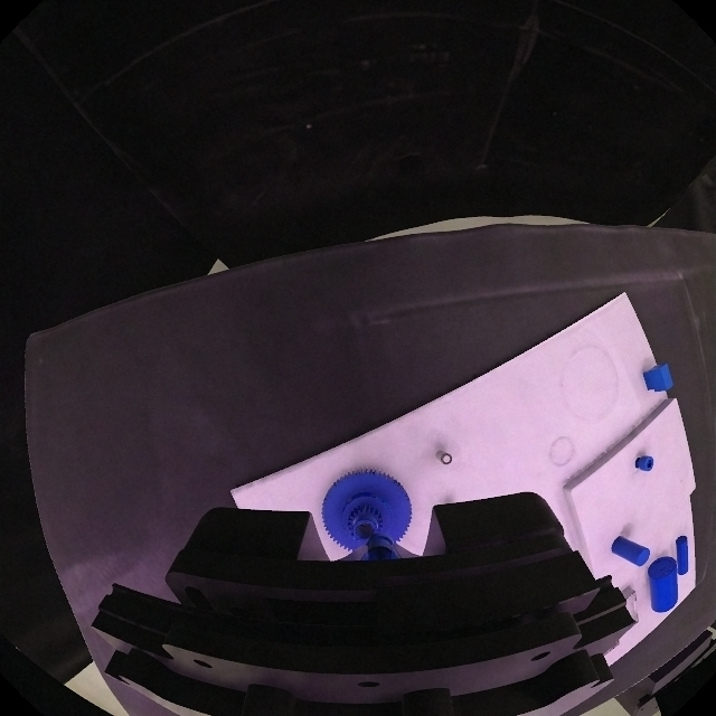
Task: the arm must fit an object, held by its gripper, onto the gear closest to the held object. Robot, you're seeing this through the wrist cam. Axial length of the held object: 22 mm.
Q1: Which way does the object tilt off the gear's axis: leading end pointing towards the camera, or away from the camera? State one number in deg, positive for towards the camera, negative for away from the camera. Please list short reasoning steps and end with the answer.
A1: Leading end at (379, 544)
10 mm back along its center line: (379, 553)
If it were straight, that would be at (380, 552)
The difference has a component of 1.0 px away from the camera
At about 1.77 px/mm, that's 1.0 / 1.77 = 0.6 mm
Its rear end leans asin(0.6 / 10) = 3° that way, so its leading end points towards the camera
So: 3
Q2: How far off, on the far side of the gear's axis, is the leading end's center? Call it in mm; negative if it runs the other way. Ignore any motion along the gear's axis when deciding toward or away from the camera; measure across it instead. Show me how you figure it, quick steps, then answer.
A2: Leading end at (379, 544), gear at (364, 530)
Gap along the axis ≈ 26.0 mm
Pushed straight on, it lands at (378, 528)
Its miss has a component of 2.7 px towards the camera
Scale that way ≈ 1.52 px/mm
Offset = 2.7 / 1.52 = 1.8 mm
So: -1.8
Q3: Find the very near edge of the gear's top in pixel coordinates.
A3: (364, 519)
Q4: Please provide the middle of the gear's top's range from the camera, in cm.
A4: 20.2 cm
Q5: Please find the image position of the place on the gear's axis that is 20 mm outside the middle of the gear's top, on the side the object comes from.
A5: (364, 543)
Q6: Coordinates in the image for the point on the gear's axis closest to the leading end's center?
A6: (363, 547)
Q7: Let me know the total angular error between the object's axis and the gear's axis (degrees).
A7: 3°
